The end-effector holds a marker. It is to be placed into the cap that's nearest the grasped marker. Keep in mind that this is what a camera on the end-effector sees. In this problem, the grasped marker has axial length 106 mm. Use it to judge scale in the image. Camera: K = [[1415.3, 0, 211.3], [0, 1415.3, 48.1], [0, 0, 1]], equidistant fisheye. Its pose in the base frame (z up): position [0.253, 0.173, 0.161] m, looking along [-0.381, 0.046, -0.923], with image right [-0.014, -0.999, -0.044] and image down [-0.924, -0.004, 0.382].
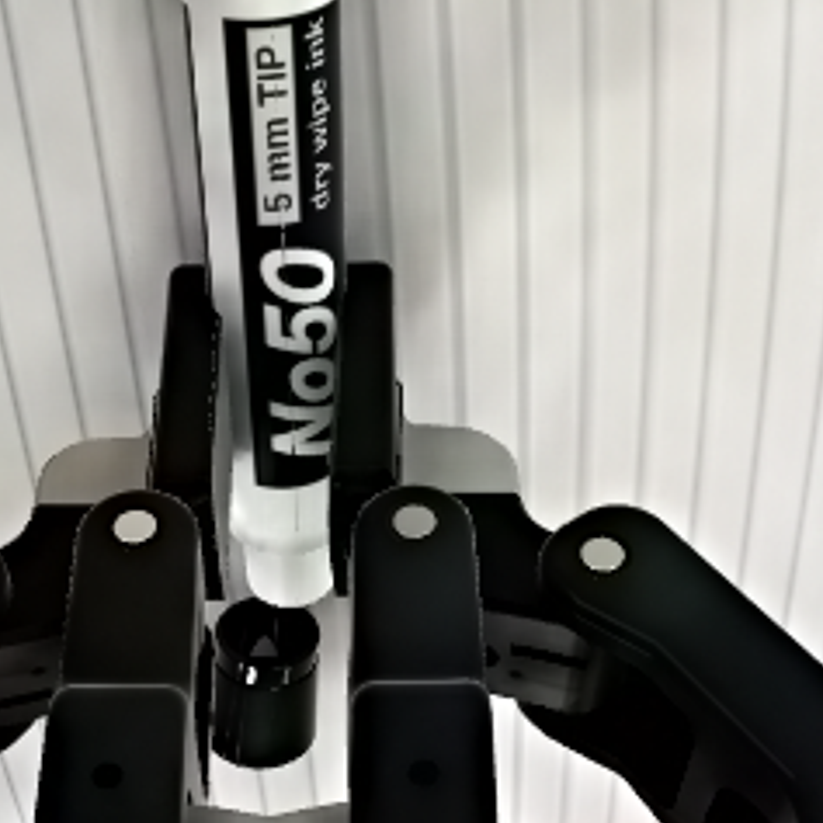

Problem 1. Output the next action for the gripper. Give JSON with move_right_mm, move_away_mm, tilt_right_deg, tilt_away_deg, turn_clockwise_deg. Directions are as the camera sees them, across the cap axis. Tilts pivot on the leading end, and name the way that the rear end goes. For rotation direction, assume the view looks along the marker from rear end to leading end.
{"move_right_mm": -2.6, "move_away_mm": 1.4, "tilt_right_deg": 6, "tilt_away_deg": 2, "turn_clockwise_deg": 0}
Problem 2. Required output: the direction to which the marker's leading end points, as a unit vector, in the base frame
[-1.00, -0.05, -0.03]
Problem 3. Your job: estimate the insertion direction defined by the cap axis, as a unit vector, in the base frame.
[-1.00, 0.05, 0.00]
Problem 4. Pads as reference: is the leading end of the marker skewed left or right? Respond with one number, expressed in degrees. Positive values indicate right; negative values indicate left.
0.6
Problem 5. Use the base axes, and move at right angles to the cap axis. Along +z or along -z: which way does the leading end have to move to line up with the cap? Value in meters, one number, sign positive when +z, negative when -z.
-0.0016
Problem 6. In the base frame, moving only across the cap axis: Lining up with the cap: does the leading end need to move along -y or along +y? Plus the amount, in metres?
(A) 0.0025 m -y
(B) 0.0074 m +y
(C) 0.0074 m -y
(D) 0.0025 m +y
D
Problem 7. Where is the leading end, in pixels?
(291, 576)
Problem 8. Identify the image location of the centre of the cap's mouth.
(267, 630)
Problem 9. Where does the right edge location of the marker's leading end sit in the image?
(334, 576)
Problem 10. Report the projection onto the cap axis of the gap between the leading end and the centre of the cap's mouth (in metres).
0.0129 m
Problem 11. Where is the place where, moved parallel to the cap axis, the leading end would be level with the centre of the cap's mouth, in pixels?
(284, 639)
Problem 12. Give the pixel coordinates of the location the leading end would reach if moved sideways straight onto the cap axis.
(273, 567)
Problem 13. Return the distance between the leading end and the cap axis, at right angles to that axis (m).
0.0030 m
